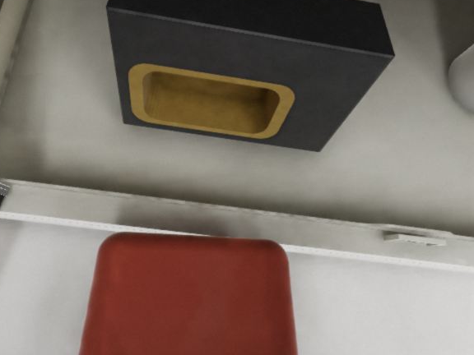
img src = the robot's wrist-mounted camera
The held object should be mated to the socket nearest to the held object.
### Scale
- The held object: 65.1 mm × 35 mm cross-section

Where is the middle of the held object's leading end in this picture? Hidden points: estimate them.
(193, 244)
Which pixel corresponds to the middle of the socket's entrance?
(209, 105)
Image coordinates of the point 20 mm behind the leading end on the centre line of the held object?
(191, 301)
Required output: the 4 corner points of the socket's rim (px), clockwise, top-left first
(141, 68), (284, 91), (263, 135), (144, 118)
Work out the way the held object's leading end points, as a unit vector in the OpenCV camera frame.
[0.01, -0.85, 0.52]
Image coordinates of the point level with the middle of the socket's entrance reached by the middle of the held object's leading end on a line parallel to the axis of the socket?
(209, 98)
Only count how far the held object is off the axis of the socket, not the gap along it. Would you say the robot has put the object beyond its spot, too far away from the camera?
No
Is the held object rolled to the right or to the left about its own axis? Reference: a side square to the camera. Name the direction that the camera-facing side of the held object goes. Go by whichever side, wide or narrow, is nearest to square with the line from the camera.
Right
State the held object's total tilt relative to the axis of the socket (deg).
3.9
